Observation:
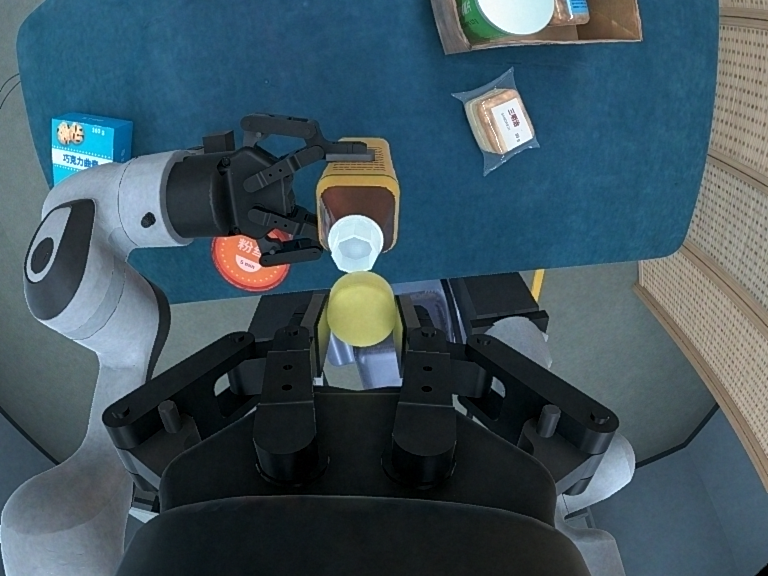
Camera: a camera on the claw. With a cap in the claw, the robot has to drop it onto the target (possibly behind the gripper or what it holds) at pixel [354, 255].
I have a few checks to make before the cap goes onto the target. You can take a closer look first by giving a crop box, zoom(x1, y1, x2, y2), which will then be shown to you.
zoom(300, 210, 440, 350)
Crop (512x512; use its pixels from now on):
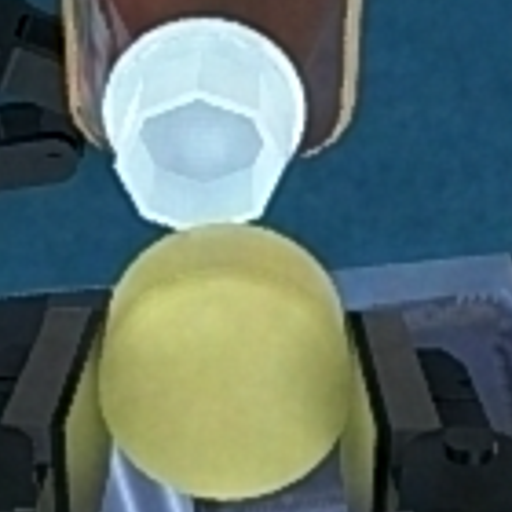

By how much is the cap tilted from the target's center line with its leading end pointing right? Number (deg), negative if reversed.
0

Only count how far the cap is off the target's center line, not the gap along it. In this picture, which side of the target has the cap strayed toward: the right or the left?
It has strayed toward the right.

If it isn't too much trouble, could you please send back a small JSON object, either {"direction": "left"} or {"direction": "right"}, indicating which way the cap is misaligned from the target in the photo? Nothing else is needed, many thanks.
{"direction": "right"}

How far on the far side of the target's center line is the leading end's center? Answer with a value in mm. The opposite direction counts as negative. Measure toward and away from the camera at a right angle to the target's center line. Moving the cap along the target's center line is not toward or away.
+5

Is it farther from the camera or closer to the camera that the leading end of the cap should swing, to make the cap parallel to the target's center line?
Closer

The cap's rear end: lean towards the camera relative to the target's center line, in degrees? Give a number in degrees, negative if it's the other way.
+14
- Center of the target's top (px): (199, 165)
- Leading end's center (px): (225, 334)
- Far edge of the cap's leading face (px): (219, 439)
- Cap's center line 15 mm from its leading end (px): (225, 384)
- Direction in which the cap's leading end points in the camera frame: [-0.06, -0.36, 0.93]
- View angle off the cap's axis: 23°
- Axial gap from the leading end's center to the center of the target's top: 36 mm
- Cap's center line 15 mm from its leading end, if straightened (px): (222, 410)
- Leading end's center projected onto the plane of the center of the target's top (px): (230, 192)
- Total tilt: 14°
